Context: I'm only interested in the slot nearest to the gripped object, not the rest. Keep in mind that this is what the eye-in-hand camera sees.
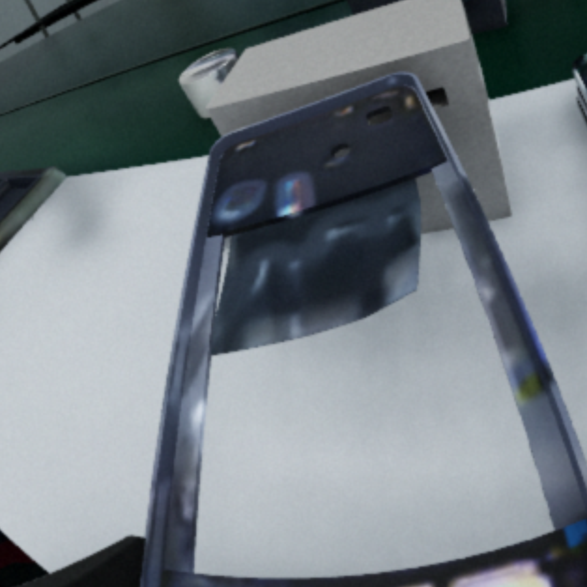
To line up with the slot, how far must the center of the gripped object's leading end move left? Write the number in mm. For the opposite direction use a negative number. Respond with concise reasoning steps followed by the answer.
Leading end at [312, 111], slot at [346, 120]
Gap along the axis ≈ 10.6 mm
Pushed straight in, it lands at [317, 95]
Its miss has a component of 35.2 px left
Scale that way ≈ 2.63 px/mm
Offset = 35.2 / 2.63 = 13.4 mm
Final answer: -13.4
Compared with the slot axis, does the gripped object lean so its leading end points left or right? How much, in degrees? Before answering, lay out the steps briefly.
Leading end at [312, 111]
50 mm back along its center line: [321, 211]
If it were straight, that would be at [275, 214]
The difference has a component of 43.8 px right
At about 3.7 px/mm, that's 43.8 / 3.7 = 11.8 mm
Its back end leans asin(11.8 / 50) = 14° that way, so its leading end points left
Final answer: Left, 14°
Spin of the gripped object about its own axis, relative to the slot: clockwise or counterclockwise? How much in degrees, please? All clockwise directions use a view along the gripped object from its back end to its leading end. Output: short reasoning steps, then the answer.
Across its leading end, its midline runs from [226, 141] to [402, 77]
Matched to the slot, that would run from [227, 143] to [402, 75]
So it's rolled about 1° clockwise
Final answer: Clockwise, 1°
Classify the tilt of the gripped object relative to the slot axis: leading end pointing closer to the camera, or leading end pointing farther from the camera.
Farther
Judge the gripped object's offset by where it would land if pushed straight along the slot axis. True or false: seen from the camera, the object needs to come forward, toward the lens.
False
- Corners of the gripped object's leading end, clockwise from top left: [222, 134], [400, 69], [405, 85], [230, 148]
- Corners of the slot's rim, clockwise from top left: [254, 131], [443, 86], [449, 105], [263, 147]
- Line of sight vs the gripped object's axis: 33°
